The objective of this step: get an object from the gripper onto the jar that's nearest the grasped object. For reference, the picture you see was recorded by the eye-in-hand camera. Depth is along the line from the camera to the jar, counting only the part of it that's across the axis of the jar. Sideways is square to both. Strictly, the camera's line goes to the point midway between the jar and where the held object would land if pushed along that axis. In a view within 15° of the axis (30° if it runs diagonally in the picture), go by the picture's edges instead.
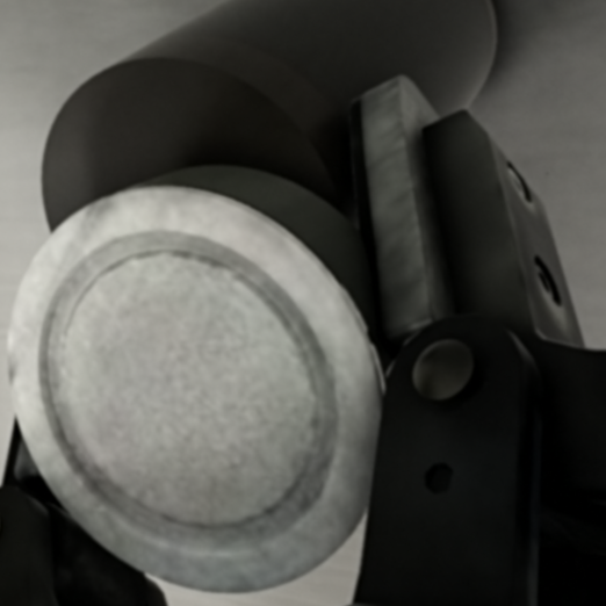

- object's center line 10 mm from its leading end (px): [190, 382]
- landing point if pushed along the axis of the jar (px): [273, 297]
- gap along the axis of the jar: 12.6 mm

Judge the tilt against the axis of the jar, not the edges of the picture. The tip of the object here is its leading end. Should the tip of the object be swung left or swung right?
It should be swung left.
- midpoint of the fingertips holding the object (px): [260, 192]
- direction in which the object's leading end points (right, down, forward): [0.48, -0.13, 0.87]
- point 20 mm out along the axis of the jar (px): [98, 297]
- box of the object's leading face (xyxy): [71, 165, 420, 533]
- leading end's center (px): [230, 351]
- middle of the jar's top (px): [182, 219]
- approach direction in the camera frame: [0.48, -0.34, 0.81]
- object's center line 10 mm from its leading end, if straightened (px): [190, 402]
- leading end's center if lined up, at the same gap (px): [132, 265]

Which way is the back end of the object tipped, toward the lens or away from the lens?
Toward the lens

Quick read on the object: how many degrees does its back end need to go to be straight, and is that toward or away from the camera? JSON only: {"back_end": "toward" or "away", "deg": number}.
{"back_end": "away", "deg": 10}
